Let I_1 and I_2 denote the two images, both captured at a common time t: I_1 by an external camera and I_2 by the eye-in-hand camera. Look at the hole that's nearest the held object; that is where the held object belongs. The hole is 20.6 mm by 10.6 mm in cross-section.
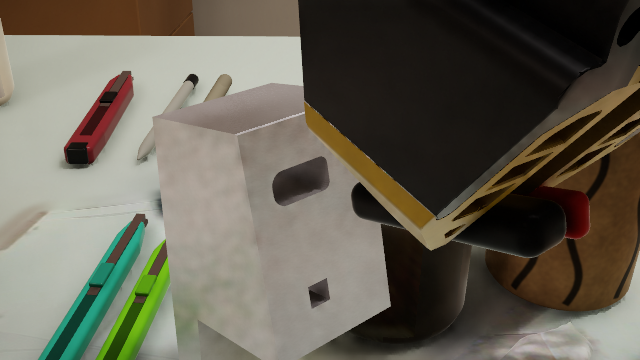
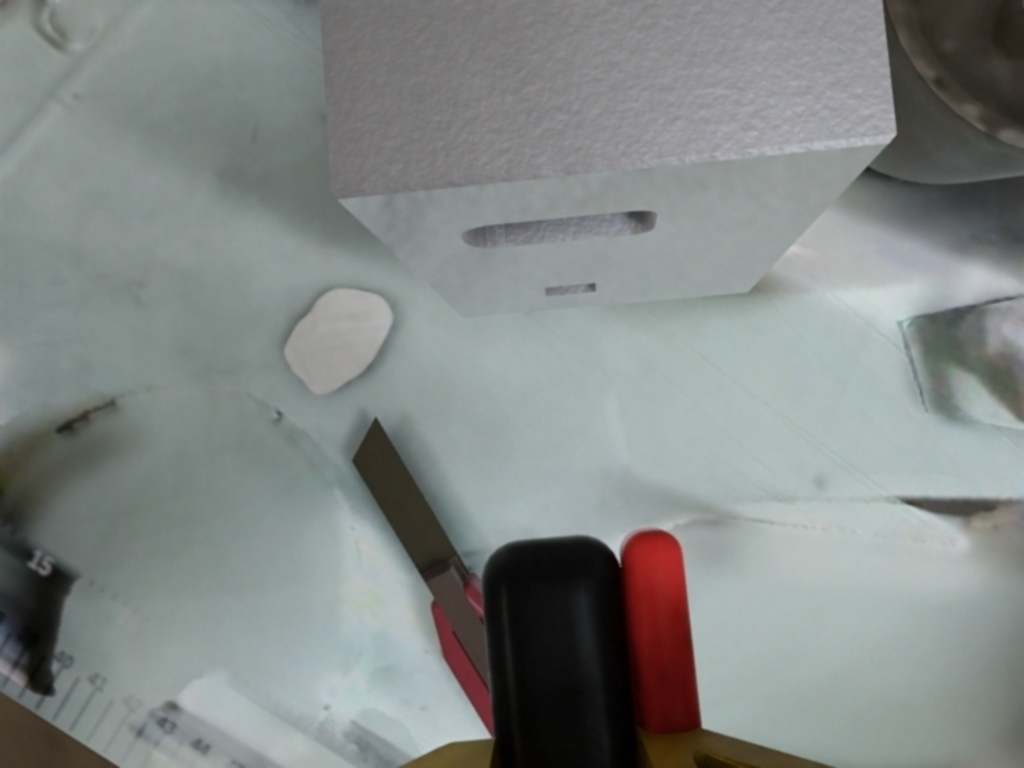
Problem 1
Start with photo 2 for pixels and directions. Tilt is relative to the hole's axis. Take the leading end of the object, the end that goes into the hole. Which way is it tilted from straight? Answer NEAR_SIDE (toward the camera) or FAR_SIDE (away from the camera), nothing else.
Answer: FAR_SIDE
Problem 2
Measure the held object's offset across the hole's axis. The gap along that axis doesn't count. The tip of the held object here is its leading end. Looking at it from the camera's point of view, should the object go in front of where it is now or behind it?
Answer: behind
